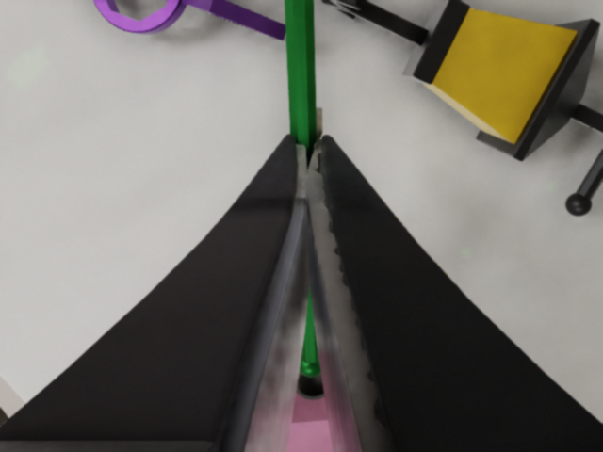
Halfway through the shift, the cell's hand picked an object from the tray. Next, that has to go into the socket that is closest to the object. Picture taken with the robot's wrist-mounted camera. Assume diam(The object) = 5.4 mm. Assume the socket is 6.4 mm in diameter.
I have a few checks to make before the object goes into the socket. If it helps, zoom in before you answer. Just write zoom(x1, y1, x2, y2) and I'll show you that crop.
zoom(230, 262, 420, 452)
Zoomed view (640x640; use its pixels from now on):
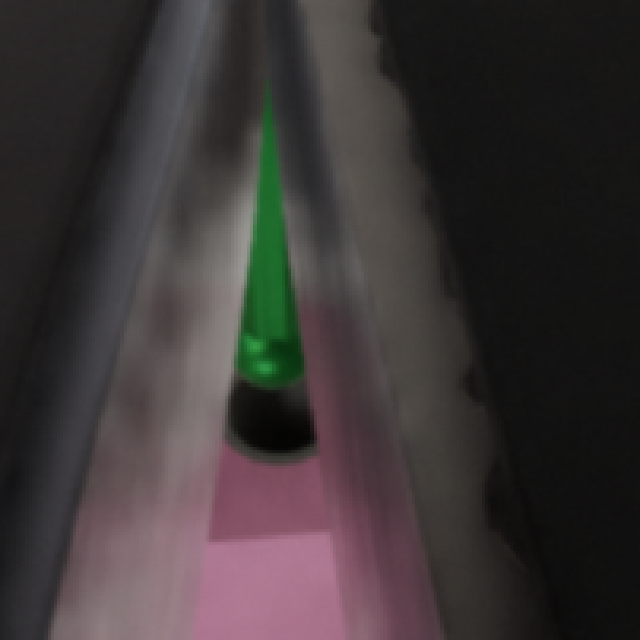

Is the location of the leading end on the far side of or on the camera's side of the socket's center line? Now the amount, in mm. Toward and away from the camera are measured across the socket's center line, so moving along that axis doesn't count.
camera's side, 2.8 mm

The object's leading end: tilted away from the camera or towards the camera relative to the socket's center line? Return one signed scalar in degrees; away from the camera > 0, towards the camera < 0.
-10

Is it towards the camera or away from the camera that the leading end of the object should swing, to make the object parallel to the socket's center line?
away
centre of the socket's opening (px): (279, 409)
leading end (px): (273, 375)
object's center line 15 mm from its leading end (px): (267, 163)
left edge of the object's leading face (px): (232, 377)
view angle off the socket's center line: 37°
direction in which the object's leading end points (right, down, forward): [0.03, 0.89, 0.46]
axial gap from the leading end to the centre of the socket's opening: 6.7 mm
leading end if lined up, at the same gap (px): (276, 337)
